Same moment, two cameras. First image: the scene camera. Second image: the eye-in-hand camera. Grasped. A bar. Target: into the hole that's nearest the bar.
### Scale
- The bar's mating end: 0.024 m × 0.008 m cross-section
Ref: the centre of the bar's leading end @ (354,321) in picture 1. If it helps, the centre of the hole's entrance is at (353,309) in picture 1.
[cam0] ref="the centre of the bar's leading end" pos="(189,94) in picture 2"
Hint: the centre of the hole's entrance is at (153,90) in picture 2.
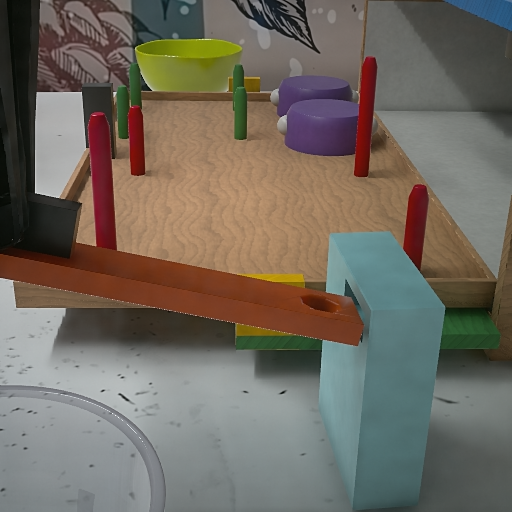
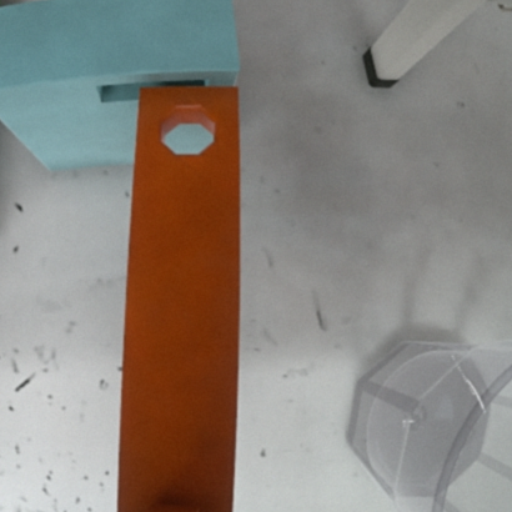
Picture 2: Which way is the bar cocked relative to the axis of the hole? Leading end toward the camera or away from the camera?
Away

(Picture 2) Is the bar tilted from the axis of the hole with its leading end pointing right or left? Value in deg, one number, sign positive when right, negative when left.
5

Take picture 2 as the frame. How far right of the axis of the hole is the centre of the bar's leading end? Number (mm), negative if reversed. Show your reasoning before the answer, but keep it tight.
Leading end at (189,94), hole at (153,90)
Gap along the axis ≈ 1.8 mm
Pushed straight in, it lands at (189,88)
Its miss has a component of 36.2 px right
Scale that way ≈ 4.01 px/mm
Offset = 36.2 / 4.01 = 9.0 mm
Final answer: 9.0

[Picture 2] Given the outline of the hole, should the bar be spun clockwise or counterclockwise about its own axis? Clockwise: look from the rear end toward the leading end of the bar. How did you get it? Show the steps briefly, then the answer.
Across its leading end, its midline runs from (141,95) to (238,95)
Matched to the hole, that would run from (141,93) to (237,97)
So it's rolled about 5° counterclockwise
Final answer: Clockwise

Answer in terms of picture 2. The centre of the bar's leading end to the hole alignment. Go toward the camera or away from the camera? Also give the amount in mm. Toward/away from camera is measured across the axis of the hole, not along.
0.3 mm away
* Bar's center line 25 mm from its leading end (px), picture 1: (283,307)
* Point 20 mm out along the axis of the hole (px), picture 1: (297,312)
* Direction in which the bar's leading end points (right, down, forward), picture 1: [0.97, 0.20, 0.13]
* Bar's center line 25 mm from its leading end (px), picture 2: (187,182)
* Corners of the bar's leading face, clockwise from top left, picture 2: (139,86), (238,85), (237,103), (143,104)
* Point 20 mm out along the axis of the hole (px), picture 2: (157,165)
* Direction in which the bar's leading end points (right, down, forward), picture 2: [0.04, -0.99, 0.11]
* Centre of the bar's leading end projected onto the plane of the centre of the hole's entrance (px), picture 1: (360,320)

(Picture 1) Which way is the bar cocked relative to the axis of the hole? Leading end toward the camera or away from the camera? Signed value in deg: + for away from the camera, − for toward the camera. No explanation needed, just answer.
1

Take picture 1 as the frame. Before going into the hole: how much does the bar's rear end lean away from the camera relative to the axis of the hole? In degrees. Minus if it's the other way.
-1
